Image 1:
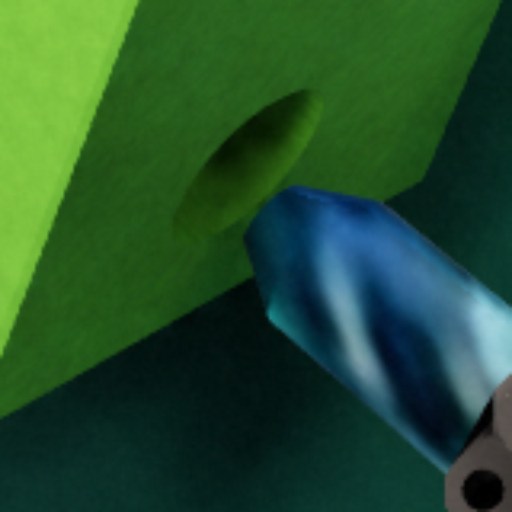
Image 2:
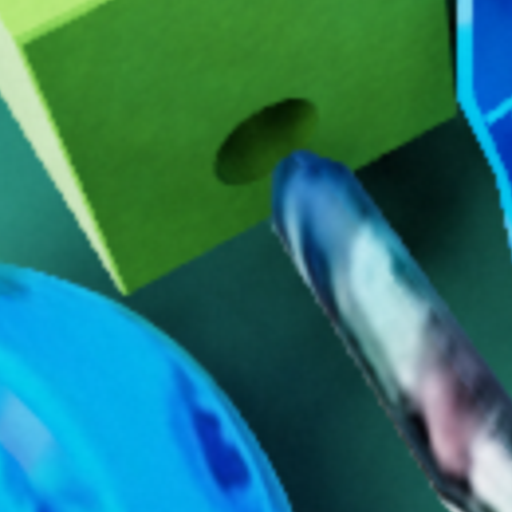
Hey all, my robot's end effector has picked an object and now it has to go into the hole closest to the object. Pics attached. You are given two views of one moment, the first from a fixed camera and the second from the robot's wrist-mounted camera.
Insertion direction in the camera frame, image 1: [-0.70, -0.64, 0.32]
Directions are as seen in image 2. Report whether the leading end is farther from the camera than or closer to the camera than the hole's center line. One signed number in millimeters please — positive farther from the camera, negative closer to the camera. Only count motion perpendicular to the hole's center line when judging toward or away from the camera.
3.8
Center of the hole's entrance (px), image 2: (266, 142)
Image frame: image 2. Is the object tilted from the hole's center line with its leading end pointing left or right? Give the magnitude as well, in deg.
Right, 1 degree
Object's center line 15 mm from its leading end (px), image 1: (413, 334)
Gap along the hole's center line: 2.6 mm
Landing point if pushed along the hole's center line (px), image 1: (247, 192)
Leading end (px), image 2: (290, 166)
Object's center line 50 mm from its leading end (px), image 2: (486, 462)
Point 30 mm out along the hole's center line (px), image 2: (388, 318)
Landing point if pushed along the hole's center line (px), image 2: (280, 152)
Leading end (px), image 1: (272, 215)
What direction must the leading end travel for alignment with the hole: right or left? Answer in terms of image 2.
Left
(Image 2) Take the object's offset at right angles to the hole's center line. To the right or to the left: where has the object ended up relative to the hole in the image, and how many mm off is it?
To the right, 0.8 mm
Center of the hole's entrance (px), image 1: (247, 167)
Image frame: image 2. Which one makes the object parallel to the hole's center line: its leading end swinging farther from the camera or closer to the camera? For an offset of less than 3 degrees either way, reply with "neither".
Closer
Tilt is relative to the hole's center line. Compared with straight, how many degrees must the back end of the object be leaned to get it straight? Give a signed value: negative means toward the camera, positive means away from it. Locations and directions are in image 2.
+6°
